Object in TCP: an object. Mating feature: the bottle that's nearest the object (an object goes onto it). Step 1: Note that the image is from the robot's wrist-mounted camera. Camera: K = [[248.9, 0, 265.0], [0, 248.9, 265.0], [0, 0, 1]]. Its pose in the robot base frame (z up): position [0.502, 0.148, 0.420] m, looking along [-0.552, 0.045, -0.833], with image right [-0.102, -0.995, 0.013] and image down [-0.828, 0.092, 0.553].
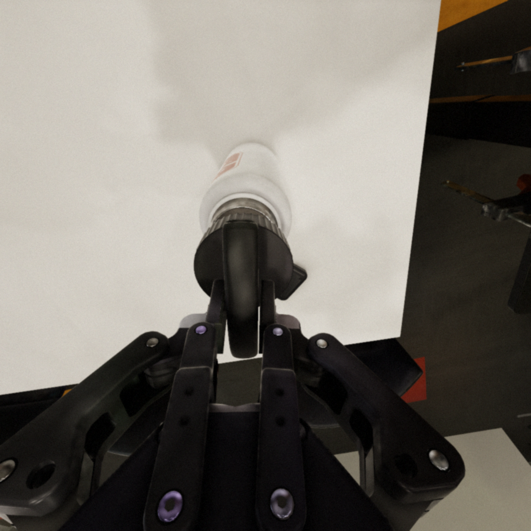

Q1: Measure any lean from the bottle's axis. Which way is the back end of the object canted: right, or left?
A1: It's canted right.
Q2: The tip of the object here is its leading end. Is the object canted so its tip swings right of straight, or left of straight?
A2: Left
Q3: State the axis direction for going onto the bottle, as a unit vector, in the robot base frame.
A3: [0.00, 0.00, -1.00]
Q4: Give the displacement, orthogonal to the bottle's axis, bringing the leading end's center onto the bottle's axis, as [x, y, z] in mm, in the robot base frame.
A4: [0.9, 2.7, 0.0]
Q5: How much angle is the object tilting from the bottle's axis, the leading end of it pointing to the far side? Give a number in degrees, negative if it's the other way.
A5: +3.3
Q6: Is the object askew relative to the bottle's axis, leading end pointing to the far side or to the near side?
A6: Far side
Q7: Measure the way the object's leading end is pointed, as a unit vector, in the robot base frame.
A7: [-0.05, 0.04, -1.00]
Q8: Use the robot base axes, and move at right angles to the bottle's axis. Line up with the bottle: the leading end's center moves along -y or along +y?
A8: +y
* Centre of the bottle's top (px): [243, 238]
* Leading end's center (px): [244, 255]
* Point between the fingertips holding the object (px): [243, 292]
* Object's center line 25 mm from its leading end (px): [244, 272]
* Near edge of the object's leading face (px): [250, 212]
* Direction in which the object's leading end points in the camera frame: [-0.05, -0.51, 0.86]
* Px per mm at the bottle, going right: 1.2
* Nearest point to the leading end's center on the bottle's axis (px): [241, 254]
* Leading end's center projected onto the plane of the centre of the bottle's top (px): [246, 239]
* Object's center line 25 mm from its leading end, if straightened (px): [242, 274]
